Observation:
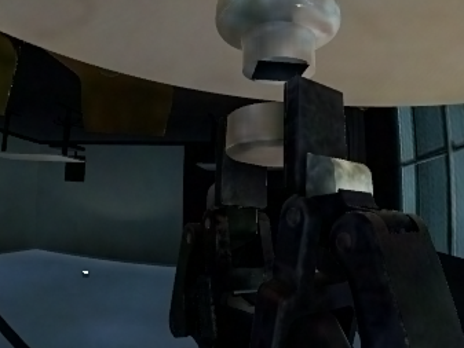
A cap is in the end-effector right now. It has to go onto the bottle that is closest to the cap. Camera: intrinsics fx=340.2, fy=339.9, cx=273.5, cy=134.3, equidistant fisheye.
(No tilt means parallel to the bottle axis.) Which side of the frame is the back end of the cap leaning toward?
Left

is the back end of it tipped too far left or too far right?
left

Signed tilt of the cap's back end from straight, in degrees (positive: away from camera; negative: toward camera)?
-6°

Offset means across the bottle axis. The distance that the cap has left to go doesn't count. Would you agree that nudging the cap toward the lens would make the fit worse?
Yes

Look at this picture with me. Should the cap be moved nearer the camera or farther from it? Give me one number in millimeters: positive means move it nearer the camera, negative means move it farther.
-7.4 mm
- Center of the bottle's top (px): (278,72)
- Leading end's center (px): (279,122)
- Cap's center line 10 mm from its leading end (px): (278,148)
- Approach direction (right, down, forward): [-0.01, -0.98, 0.20]
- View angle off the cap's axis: 70 deg
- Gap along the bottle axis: 23.8 mm
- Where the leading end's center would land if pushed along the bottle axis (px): (278,65)
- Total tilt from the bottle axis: 7 deg
